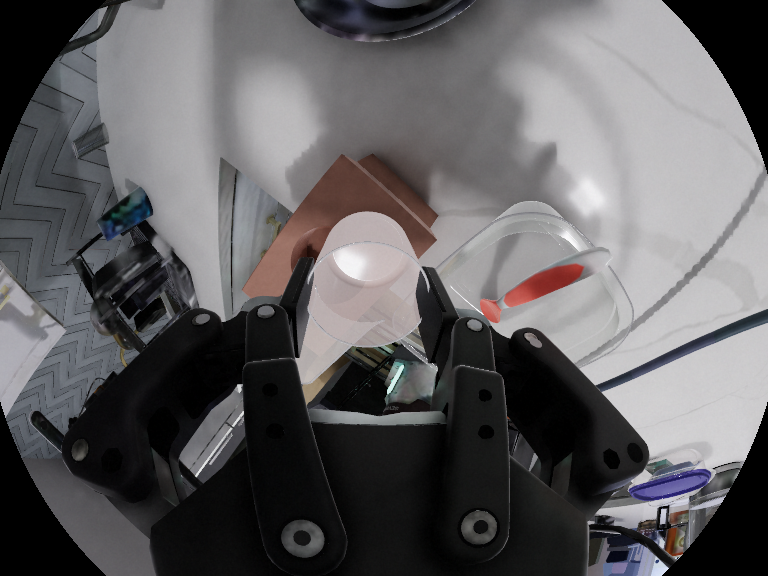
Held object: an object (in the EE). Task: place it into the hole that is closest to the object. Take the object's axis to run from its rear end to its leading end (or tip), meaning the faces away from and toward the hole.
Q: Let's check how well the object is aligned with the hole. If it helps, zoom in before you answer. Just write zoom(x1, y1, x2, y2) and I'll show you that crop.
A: zoom(250, 120, 510, 380)
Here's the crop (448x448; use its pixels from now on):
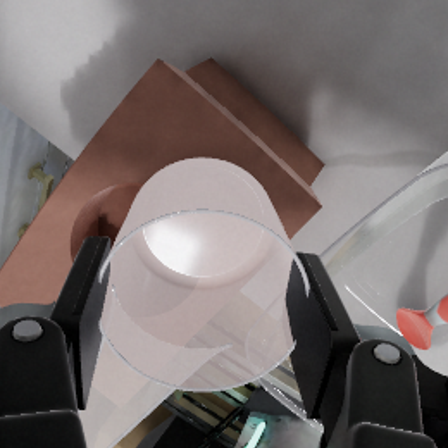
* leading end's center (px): [202, 224]
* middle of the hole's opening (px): [134, 252]
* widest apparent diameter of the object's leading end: 139 px
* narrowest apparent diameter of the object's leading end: 127 px
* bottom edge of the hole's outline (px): [139, 317]
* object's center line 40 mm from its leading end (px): [202, 293]
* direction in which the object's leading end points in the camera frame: [-0.05, -0.52, 0.85]
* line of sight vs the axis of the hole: 22 deg
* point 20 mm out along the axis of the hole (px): [116, 271]
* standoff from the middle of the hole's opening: 6.3 mm
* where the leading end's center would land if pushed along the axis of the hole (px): [204, 220]
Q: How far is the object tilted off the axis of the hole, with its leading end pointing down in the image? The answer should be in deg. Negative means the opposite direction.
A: -11
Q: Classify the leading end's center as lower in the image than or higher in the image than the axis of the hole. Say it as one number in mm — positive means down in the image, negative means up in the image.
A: -11.1
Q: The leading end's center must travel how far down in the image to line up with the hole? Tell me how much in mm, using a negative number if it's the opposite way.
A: 11.1
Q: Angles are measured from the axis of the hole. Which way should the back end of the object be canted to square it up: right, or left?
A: It should be canted left.
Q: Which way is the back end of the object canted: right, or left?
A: It's canted right.
